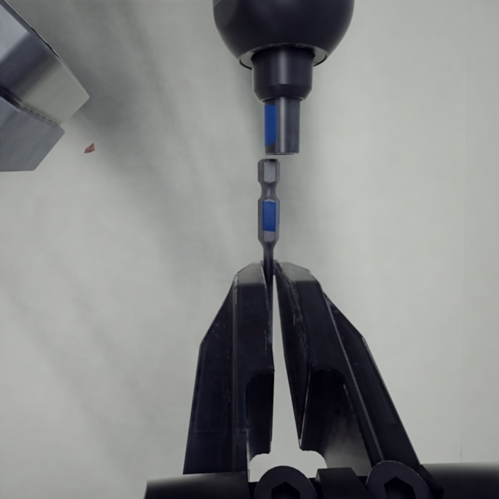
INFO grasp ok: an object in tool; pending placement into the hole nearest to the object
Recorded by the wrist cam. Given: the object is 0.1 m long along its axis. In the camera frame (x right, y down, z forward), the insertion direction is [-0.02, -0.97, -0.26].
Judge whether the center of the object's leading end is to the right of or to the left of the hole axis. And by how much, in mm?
left, 4 mm
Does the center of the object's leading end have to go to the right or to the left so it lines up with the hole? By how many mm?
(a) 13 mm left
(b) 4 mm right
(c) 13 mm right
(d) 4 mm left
b
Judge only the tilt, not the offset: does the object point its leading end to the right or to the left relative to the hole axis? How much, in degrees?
right, 0.4 degrees
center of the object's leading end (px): (268, 158)
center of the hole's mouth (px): (281, 154)
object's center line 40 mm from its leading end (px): (268, 280)
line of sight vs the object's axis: 87.8 degrees
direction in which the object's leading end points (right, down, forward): [-0.01, -0.97, -0.24]
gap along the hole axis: 1 mm
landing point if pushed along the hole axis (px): (268, 155)
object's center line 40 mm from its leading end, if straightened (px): (269, 279)
